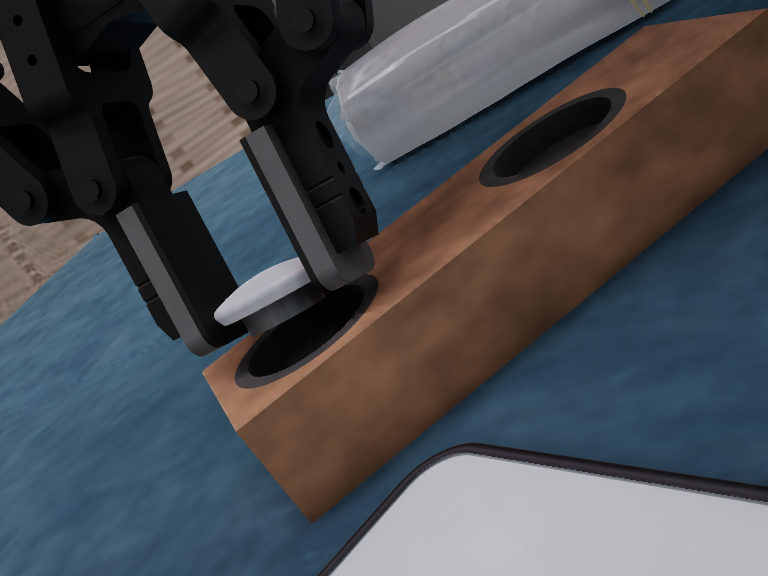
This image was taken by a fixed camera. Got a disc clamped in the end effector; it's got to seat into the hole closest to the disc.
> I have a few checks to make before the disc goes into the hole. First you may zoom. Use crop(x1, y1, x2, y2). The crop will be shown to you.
crop(190, 240, 390, 440)
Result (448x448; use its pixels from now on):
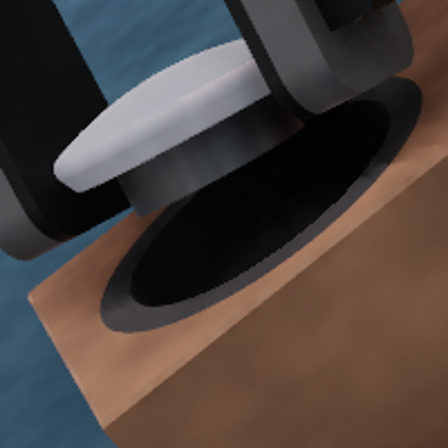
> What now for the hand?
Swing the disc's top 8 degrees left and 13 degrees closer to the camera, pivoting on its leading end. Move the disc 1.3 mm right. Then slide it straight in.
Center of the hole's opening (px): (259, 200)
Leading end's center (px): (221, 171)
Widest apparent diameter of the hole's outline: 318 px
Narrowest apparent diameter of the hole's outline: 96 px
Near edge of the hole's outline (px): (290, 240)
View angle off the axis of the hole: 72 degrees
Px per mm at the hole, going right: 9.7
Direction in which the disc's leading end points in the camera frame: [0.47, 0.88, 0.08]
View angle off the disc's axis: 87 degrees
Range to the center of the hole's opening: 23.6 cm
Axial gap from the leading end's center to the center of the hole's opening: 5.3 mm
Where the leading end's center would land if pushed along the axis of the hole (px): (251, 210)
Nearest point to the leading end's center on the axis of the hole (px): (229, 160)
